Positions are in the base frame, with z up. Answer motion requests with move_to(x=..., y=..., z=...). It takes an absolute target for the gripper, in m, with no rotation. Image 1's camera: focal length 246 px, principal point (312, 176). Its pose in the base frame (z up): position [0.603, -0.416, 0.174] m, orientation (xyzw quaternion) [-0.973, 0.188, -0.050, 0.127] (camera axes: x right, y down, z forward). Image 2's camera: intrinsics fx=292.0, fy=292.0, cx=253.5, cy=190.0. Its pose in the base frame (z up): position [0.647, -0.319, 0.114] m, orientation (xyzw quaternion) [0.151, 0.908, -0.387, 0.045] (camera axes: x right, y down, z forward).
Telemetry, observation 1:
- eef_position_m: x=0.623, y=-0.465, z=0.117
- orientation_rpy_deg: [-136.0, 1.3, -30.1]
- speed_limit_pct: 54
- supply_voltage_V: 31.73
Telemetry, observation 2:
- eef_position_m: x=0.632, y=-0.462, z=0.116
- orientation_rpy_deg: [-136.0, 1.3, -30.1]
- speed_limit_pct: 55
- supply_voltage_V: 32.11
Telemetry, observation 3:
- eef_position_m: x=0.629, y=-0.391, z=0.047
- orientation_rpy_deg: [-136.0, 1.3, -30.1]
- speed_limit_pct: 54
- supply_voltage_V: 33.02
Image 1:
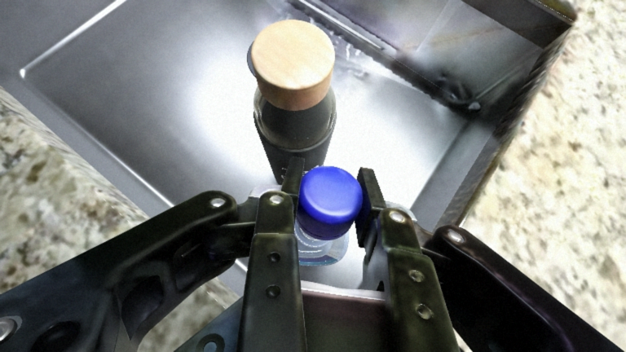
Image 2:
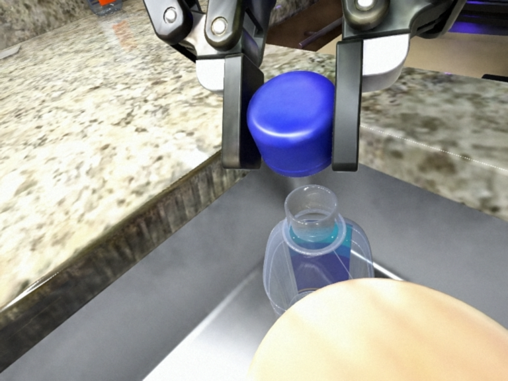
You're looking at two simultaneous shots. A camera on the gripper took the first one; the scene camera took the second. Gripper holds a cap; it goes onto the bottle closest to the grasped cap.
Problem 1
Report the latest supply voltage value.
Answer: 33.02 V
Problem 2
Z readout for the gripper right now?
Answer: 0.047 m
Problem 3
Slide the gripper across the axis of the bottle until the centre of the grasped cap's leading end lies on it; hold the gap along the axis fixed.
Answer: move_to(x=0.627, y=-0.393, z=0.047)
